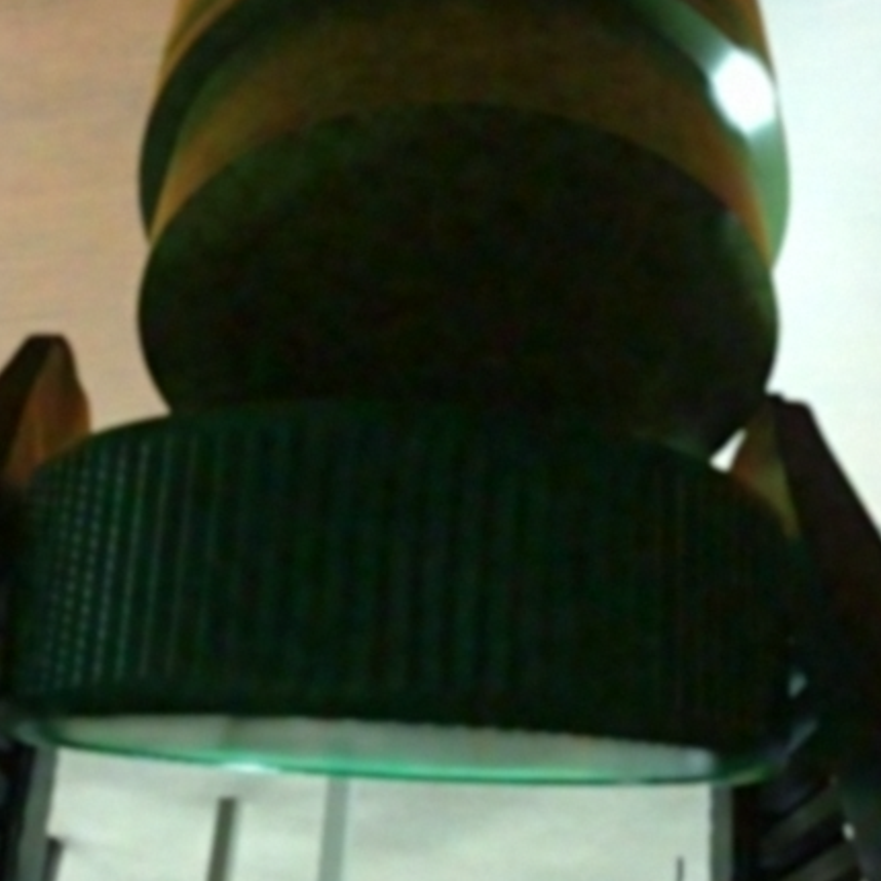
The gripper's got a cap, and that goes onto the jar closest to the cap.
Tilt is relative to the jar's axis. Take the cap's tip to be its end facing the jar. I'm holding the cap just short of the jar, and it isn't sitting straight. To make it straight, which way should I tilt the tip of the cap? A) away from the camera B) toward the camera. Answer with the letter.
A

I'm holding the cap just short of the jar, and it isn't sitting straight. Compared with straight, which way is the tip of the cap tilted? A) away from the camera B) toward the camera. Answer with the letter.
B

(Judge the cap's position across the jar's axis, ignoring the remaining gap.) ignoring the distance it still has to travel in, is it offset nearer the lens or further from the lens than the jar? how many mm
further from the lens, 6.9 mm

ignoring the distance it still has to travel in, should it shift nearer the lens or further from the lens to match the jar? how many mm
nearer the lens, 6.9 mm

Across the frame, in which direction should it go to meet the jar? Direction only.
right

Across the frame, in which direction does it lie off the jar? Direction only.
left
